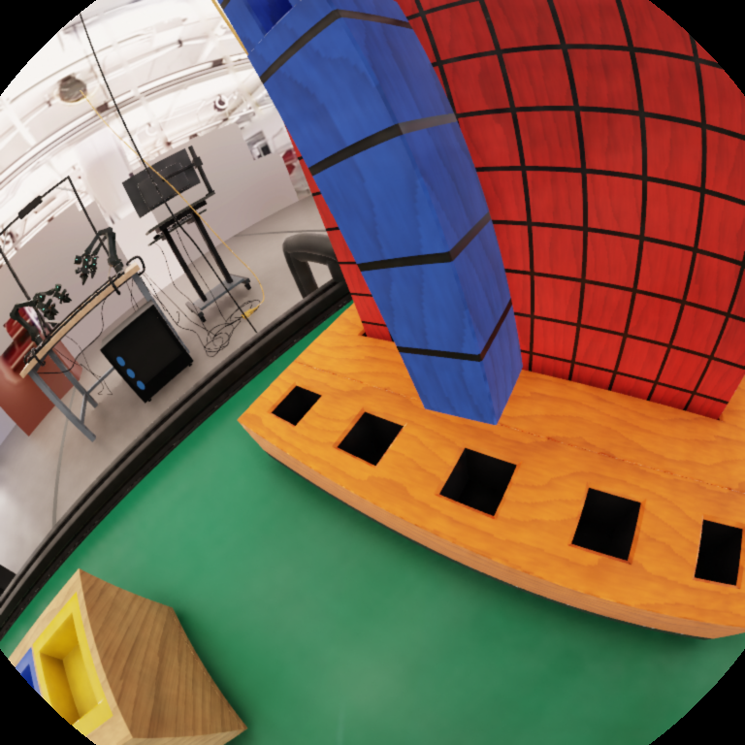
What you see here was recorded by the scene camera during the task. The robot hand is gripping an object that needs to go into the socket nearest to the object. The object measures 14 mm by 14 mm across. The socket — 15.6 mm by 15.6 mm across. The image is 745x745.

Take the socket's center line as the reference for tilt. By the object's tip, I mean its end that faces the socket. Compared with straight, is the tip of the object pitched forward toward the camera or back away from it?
The tip is pitched forward toward the camera.

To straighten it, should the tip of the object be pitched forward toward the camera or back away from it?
The tip should be pitched back away from the camera.
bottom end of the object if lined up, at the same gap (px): x=473, y=392
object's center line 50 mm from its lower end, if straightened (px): x=408, y=63
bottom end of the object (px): x=475, y=388
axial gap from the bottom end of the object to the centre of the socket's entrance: 33.0 mm

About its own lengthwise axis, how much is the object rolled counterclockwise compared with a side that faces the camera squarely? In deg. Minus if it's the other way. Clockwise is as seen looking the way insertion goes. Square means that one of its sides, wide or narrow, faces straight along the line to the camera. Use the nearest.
-35

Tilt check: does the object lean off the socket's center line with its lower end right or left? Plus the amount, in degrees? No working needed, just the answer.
right, 8°

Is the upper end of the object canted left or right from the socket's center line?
left
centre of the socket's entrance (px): x=478, y=478
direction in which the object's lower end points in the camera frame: [0.40, 0.73, 0.56]
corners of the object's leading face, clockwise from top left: x=457, y=358, x=523, y=366, x=496, y=426, x=424, y=409
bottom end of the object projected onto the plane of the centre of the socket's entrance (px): x=480, y=474

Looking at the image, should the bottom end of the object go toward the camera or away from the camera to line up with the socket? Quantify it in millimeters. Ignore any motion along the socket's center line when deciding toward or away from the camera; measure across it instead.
toward, 1.0 mm
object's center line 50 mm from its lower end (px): x=356, y=85
